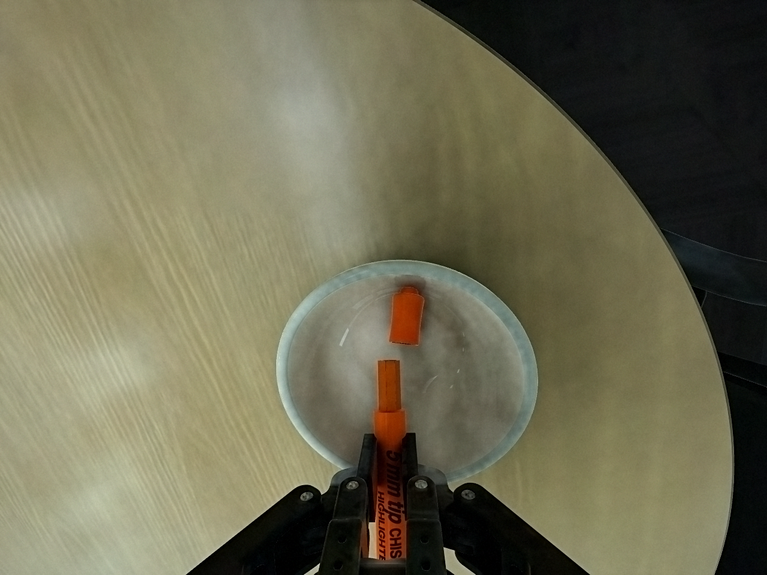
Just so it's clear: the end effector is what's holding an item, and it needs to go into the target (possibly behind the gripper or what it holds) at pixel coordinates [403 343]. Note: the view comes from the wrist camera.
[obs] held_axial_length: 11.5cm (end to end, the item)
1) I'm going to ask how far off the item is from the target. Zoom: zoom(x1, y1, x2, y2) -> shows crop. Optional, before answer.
zoom(330, 310, 450, 430)
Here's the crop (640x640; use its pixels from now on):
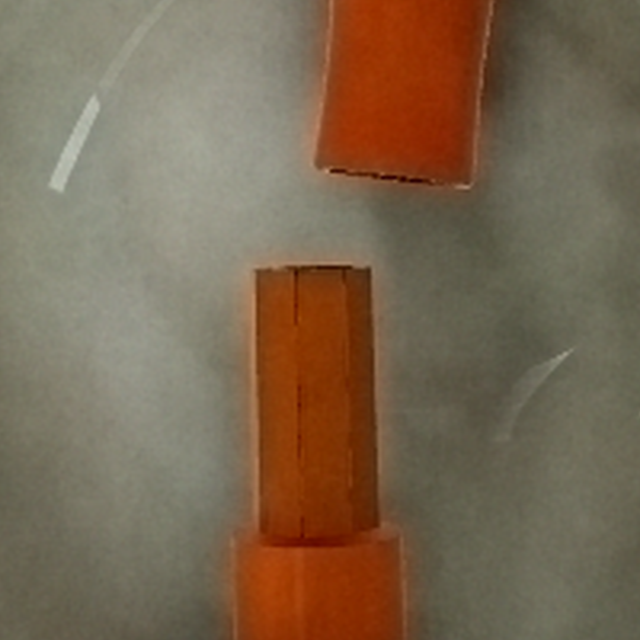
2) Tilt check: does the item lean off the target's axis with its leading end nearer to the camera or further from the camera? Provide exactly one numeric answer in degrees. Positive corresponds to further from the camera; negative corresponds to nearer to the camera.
-1
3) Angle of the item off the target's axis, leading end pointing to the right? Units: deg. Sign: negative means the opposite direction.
-8
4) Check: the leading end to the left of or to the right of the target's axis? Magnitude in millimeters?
Left, 7.9 mm
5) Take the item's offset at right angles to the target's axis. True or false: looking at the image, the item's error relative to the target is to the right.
False
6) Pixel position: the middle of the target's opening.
(392, 178)
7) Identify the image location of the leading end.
(309, 267)
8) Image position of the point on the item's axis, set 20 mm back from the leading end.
(314, 462)
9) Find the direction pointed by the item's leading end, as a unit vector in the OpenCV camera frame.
[-0.03, -0.98, 0.19]
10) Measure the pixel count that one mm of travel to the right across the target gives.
9.2
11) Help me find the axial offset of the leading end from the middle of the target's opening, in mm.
10.5 mm
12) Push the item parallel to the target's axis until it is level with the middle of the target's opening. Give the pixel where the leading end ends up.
(320, 169)
